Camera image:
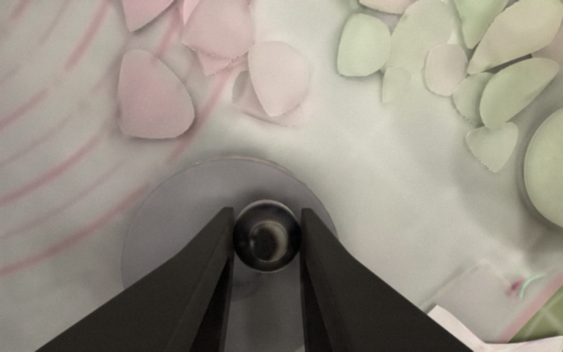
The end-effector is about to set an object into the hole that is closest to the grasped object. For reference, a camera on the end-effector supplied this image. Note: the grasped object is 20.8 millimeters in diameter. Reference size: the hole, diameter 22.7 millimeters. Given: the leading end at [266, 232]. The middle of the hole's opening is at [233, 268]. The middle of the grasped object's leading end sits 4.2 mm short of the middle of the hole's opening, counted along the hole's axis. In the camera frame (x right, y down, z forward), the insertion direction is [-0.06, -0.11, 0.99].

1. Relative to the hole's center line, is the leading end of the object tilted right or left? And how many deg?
1 degree right

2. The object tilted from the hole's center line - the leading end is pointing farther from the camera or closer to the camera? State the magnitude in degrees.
10 degrees farther

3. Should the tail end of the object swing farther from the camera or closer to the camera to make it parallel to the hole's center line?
Farther

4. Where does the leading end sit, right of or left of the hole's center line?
Right

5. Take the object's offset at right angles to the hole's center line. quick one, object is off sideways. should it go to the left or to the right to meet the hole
to the left

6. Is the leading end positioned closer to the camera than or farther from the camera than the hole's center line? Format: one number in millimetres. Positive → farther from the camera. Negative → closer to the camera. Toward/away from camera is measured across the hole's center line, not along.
-14.1
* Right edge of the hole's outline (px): [267, 270]
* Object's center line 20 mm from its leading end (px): [267, 238]
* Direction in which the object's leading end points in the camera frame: [-0.06, 0.07, 1.00]
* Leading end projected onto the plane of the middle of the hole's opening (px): [266, 229]
